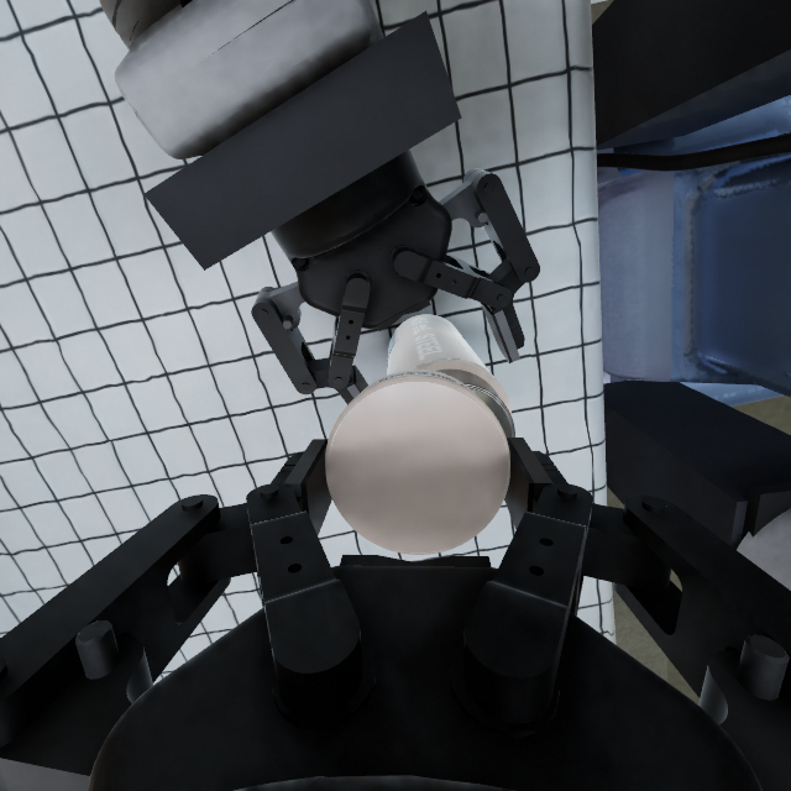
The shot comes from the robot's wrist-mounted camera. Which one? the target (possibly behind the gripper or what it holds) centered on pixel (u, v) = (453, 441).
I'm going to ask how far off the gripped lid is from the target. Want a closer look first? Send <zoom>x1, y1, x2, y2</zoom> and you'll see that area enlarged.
<zoom>240, 290, 550, 600</zoom>
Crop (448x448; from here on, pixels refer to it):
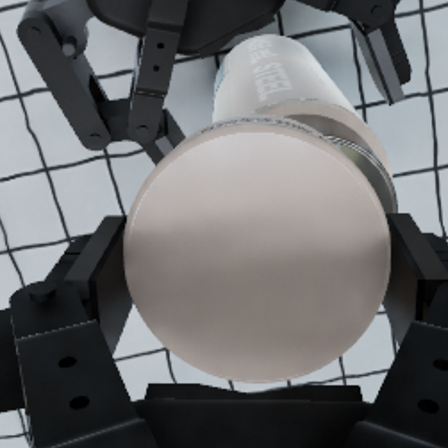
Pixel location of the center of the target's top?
[308, 219]
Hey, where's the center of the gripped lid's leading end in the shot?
[256, 228]
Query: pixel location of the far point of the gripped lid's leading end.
[278, 334]
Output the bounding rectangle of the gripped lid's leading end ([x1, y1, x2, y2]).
[144, 115, 370, 335]
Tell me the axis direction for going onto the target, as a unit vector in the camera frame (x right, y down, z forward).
[0.00, -0.34, 0.94]
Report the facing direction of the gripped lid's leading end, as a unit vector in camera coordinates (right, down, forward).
[0.06, -0.14, 0.99]
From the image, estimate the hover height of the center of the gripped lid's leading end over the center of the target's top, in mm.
16 mm
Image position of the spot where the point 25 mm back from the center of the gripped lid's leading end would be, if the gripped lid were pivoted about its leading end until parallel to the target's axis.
[261, 276]
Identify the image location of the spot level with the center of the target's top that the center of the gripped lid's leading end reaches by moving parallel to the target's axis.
[253, 204]
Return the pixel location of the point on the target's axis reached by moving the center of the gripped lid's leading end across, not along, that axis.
[315, 244]
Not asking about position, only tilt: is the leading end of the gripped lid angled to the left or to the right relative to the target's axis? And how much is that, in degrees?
right, 1°
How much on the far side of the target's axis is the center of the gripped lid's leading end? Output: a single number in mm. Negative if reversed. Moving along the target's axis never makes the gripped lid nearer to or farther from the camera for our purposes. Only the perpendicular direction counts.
-9
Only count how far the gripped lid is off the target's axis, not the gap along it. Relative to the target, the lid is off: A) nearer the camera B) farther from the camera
A
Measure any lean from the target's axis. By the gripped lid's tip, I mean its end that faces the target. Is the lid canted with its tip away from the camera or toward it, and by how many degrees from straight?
Tip away from the camera, 12°
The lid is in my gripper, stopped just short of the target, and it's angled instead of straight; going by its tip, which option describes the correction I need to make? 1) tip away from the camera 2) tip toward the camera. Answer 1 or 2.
2
